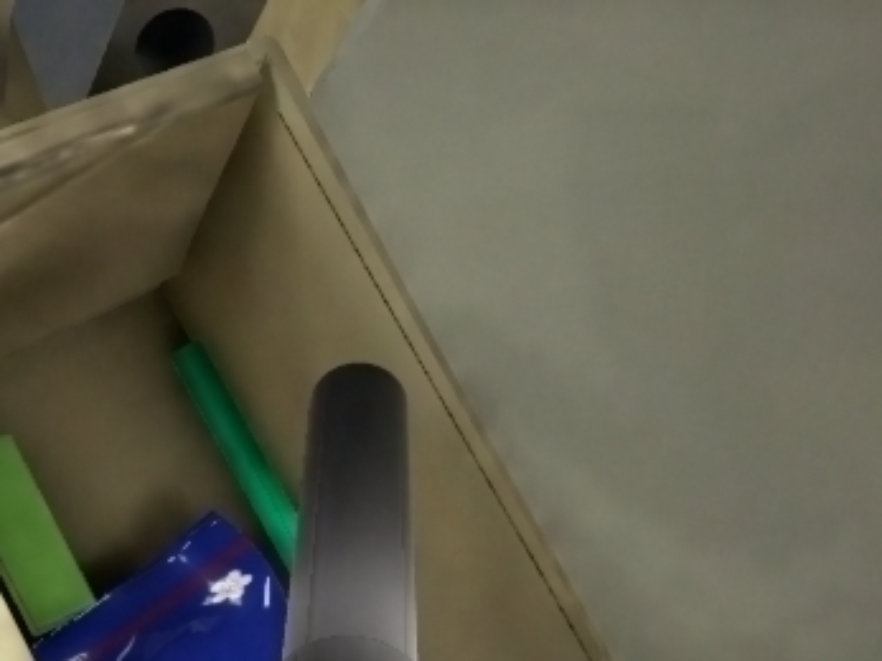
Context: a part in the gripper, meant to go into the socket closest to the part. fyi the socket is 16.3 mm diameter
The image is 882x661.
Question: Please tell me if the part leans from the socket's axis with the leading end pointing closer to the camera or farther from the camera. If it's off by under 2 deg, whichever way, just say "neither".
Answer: farther
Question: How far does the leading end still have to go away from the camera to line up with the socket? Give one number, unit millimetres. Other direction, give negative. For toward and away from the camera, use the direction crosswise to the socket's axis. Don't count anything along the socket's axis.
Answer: 8.7
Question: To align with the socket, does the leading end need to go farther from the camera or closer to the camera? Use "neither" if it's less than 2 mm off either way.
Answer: farther
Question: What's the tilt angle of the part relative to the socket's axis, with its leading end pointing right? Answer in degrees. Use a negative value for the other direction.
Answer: 13.2
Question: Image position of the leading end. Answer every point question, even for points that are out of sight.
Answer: (358, 405)
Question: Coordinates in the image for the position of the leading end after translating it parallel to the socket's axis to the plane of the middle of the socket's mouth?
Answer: (166, 7)
